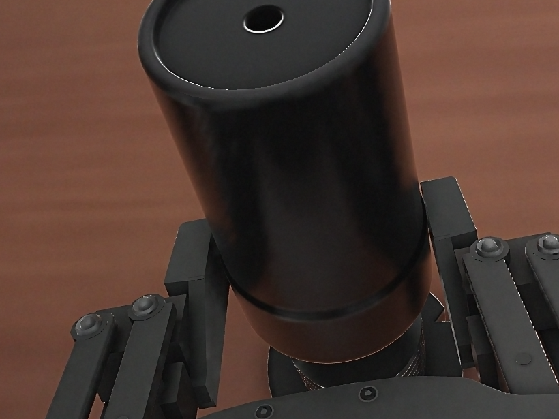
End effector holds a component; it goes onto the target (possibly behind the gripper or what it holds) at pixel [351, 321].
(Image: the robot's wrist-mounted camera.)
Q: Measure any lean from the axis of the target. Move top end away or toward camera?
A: toward
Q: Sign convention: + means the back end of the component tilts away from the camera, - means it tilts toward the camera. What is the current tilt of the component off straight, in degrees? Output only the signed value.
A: +9
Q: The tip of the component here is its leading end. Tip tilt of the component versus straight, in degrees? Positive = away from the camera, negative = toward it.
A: -9°
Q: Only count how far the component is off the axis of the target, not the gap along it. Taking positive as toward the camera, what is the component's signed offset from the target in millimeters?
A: +0.7 mm
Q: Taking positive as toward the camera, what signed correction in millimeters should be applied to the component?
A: -0.7 mm
